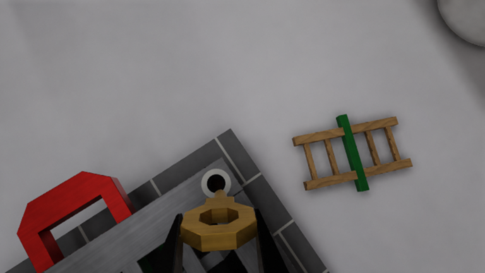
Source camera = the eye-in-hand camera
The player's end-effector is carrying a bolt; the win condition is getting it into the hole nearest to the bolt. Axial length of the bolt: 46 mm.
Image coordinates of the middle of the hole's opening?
x=216, y=183
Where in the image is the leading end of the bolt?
x=220, y=193
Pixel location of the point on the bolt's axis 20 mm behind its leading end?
x=219, y=209
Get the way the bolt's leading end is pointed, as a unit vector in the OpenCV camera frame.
[-0.07, -0.14, 0.99]
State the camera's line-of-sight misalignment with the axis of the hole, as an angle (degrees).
2.9
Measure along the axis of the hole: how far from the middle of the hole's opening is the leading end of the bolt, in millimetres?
Can't tell exactly from nearly end-on: about 0 to 13 mm. A look from the side would help.
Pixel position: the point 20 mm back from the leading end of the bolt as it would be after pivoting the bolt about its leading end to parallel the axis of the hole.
x=220, y=192
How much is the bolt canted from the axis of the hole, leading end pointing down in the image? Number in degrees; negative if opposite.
-20.5
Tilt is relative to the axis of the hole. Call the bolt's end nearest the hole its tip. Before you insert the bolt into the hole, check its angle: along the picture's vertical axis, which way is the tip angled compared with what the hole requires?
Up
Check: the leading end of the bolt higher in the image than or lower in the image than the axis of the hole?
Lower
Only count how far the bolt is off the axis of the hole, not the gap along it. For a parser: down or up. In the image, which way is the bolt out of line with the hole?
down
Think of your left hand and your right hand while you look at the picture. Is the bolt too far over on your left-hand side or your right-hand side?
It's too far over on the right-hand side.
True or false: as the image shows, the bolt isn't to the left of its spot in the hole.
True
